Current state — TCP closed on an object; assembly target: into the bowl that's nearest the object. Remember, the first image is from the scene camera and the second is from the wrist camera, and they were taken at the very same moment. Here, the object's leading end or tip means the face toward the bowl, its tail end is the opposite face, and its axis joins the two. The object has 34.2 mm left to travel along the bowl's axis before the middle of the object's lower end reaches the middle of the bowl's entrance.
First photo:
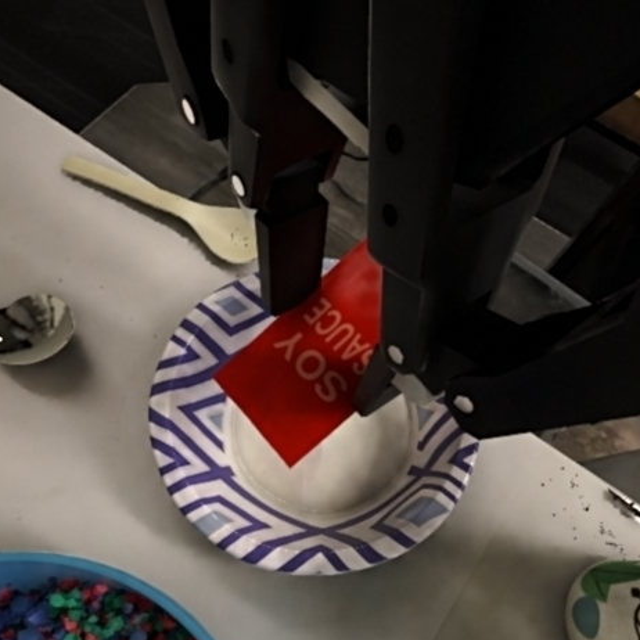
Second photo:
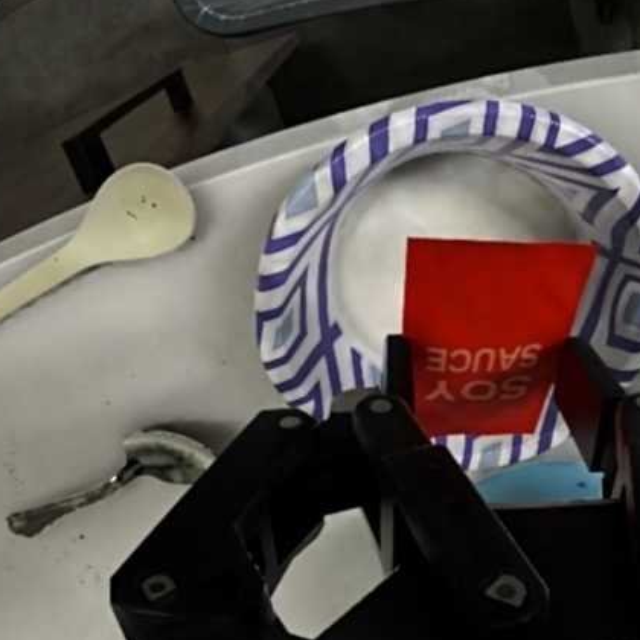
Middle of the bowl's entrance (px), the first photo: (321, 400)
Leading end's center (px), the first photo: (337, 346)
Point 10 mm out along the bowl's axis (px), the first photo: (321, 393)
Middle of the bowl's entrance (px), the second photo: (473, 322)
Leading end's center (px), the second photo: (482, 355)
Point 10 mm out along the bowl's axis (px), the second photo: (477, 338)
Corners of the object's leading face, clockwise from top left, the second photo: (406, 235), (602, 241), (532, 433), (396, 435)
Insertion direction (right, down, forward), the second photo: [-0.07, -0.59, 0.80]
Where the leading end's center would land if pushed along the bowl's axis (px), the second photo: (466, 293)
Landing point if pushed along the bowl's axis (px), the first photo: (336, 380)
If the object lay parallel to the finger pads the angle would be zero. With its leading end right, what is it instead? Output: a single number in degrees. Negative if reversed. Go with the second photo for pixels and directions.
0
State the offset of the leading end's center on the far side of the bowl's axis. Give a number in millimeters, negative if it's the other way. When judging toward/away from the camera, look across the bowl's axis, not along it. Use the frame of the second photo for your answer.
-11.7
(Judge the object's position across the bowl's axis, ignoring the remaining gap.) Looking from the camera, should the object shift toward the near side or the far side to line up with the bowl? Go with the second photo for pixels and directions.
Far side
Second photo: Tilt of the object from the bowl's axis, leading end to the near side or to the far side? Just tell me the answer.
Near side
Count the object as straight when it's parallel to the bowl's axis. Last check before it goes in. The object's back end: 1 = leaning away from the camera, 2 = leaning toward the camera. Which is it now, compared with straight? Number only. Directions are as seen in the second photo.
1
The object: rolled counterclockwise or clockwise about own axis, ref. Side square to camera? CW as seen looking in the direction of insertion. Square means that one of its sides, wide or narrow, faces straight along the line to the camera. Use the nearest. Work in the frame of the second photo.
Clockwise
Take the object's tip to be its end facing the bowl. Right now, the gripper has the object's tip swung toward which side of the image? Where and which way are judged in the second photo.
Right
